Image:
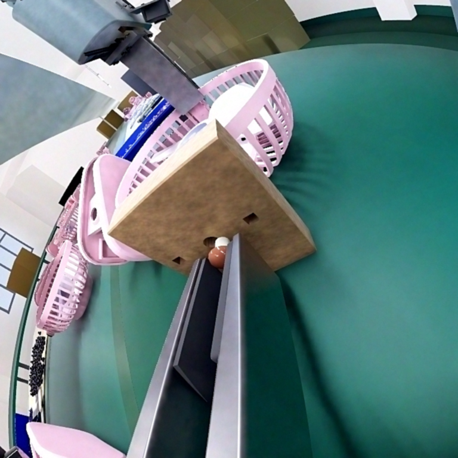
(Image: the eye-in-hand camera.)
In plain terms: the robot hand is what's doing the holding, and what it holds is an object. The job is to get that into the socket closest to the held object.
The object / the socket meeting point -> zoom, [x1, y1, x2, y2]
[170, 190, 270, 290]
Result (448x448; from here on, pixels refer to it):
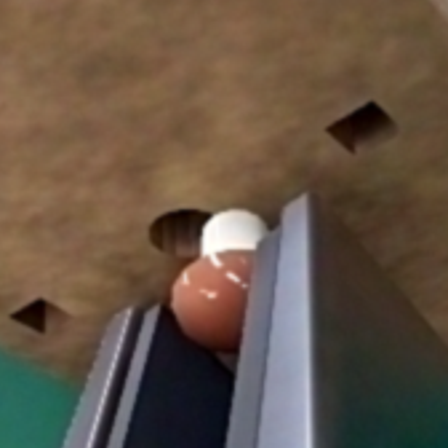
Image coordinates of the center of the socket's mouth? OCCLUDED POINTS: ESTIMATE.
(186, 233)
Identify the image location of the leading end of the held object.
(235, 236)
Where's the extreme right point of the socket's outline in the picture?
(225, 230)
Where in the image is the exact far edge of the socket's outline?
(188, 256)
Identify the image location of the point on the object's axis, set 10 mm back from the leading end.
(238, 306)
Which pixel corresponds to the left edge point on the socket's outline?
(147, 235)
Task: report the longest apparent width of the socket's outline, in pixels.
77 px
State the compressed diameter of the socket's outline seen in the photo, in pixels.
47 px
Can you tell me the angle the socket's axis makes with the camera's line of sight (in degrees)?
52°
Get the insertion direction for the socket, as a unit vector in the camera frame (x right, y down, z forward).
[-0.09, -0.75, 0.66]
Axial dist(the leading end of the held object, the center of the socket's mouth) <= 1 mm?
yes
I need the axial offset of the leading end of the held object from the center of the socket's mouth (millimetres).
0.9 mm
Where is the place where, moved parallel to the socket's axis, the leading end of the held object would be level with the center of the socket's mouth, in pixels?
(234, 229)
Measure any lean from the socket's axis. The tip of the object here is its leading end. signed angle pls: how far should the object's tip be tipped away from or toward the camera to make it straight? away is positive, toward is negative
-12°
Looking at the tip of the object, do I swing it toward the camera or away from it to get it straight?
Toward
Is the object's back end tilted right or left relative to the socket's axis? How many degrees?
left, 2°
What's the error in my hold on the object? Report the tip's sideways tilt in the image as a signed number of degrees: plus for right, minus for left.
2°
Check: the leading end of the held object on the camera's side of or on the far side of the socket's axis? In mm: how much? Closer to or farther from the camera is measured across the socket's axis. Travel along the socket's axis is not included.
camera's side, 0.1 mm
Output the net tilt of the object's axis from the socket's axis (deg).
12°
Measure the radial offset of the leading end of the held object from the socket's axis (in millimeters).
4.9 mm
